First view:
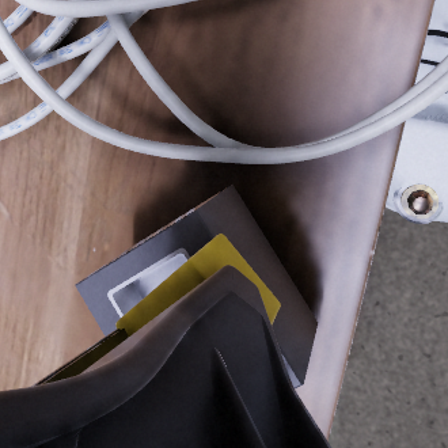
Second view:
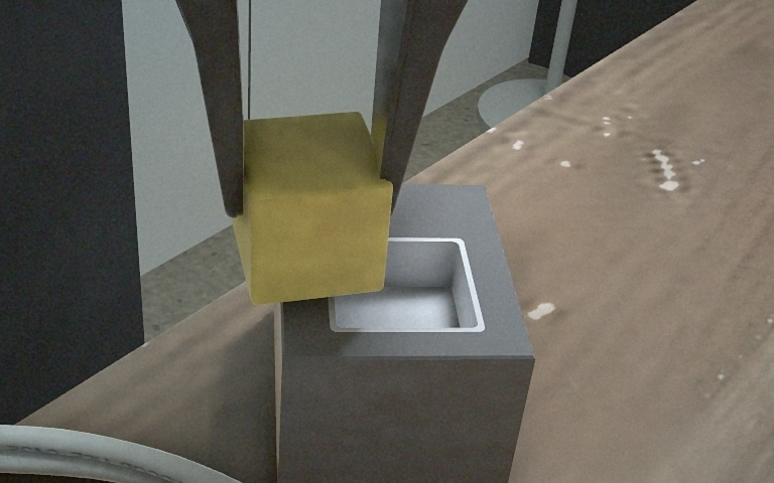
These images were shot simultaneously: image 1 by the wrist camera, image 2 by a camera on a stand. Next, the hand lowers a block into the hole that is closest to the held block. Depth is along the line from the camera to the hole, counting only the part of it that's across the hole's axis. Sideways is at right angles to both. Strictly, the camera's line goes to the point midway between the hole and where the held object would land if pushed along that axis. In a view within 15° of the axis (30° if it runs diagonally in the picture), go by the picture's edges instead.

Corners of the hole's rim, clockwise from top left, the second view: (329, 240), (458, 241), (478, 327), (336, 327)
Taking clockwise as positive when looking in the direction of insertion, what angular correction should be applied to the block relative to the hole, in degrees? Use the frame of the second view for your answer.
9°
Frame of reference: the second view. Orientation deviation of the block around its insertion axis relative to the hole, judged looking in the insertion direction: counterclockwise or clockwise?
counterclockwise
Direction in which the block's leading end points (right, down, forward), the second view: [-0.07, 0.78, 0.62]
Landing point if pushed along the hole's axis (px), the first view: (224, 287)
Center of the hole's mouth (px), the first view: (170, 313)
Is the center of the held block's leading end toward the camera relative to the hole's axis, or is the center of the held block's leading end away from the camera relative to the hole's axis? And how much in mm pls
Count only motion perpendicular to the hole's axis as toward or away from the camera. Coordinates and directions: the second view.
Toward, 1 mm
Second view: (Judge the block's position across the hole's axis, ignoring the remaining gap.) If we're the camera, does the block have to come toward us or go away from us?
away from us
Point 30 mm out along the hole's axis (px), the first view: (117, 372)
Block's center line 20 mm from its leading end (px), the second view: (308, 173)
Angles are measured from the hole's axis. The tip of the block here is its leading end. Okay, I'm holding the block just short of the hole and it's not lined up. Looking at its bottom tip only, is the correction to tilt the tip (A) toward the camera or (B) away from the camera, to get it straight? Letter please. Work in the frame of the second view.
A
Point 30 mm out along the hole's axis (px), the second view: (415, 153)
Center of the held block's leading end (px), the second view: (305, 257)
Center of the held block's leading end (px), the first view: (219, 295)
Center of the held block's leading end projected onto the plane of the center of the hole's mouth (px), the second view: (304, 277)
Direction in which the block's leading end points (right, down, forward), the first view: [0.21, -0.04, 0.98]
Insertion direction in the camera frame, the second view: [-0.08, 0.80, 0.60]
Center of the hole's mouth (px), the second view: (400, 282)
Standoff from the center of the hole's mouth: 5 mm
